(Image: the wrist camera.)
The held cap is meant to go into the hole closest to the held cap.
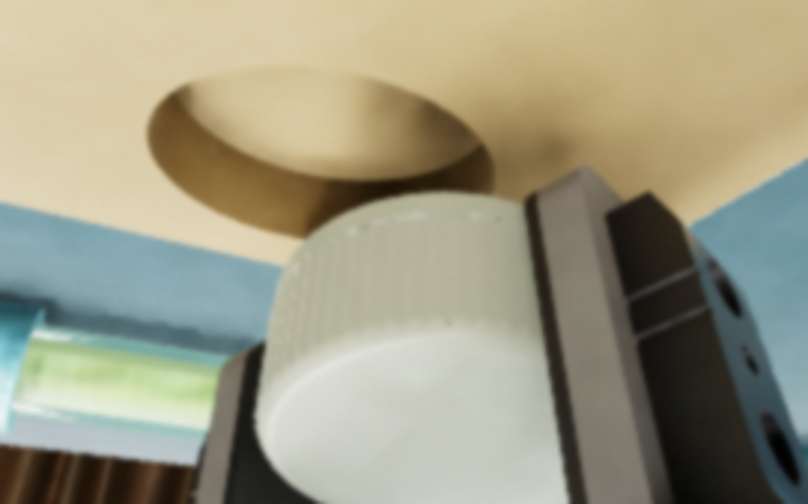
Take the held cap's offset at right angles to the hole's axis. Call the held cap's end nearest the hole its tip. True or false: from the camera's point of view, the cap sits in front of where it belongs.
False
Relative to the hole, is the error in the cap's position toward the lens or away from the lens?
Away from the lens
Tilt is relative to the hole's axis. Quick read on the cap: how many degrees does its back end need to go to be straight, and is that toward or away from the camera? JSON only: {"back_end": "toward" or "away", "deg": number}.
{"back_end": "away", "deg": 19.2}
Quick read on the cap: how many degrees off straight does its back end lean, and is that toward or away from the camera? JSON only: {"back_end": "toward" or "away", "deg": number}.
{"back_end": "toward", "deg": 19.2}
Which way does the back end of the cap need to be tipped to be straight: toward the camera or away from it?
The back end needs to be tipped away from the camera.
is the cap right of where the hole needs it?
yes
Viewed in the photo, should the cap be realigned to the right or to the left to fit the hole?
Left
